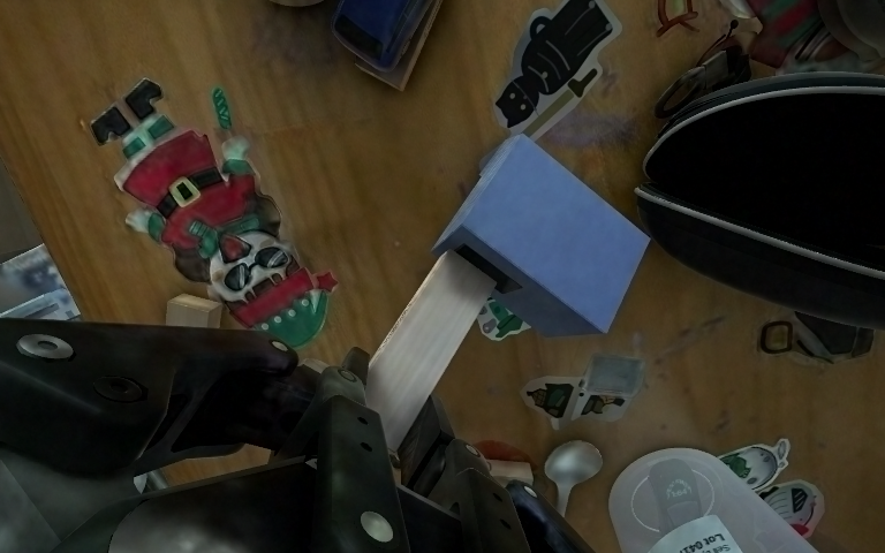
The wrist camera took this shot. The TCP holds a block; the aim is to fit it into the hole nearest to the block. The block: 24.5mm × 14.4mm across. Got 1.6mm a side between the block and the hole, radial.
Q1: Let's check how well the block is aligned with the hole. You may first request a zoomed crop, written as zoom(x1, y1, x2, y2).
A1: zoom(300, 170, 590, 460)
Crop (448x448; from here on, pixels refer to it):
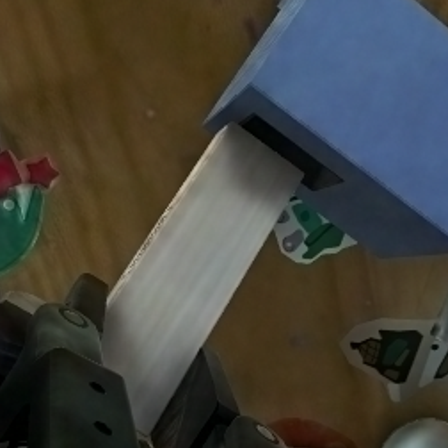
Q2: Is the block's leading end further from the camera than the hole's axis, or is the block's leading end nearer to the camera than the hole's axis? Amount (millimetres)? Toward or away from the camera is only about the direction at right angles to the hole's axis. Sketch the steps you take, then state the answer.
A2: Leading end at (260, 152), hole at (285, 154)
Gap along the axis ≈ 1.3 mm
Pushed straight in, it lands at (262, 148)
Its miss has a component of 6.6 px further from the camera
Scale that way ≈ 1.42 px/mm
Offset = 6.6 / 1.42 = 4.6 mm
Answer: further, 4.6 mm
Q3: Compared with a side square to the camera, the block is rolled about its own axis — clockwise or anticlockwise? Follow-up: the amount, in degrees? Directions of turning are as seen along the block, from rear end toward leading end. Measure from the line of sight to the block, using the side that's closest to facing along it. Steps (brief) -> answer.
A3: Across its leading end, its midline runs from (224, 125) to (295, 177)
Square to the camera, that would run from (222, 128) to (298, 176)
So it's rolled about 10° clockwise
Answer: clockwise, 10°
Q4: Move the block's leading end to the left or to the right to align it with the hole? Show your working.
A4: Leading end at (260, 152), hole at (285, 154)
Gap along the axis ≈ 1.3 mm
Pushed straight in, it lands at (262, 148)
Its miss has a component of 22.3 px to the left
Scale that way ≈ 3.7 px/mm
Offset = 22.3 / 3.7 = 6.0 mm
Answer: right
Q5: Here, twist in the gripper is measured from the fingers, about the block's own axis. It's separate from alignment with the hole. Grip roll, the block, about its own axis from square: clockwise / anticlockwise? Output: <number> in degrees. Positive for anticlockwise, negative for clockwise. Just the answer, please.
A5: 2
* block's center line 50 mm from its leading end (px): (160, 310)
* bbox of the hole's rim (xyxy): [233, 115, 340, 189]
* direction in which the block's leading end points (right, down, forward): [0.52, -0.79, 0.31]
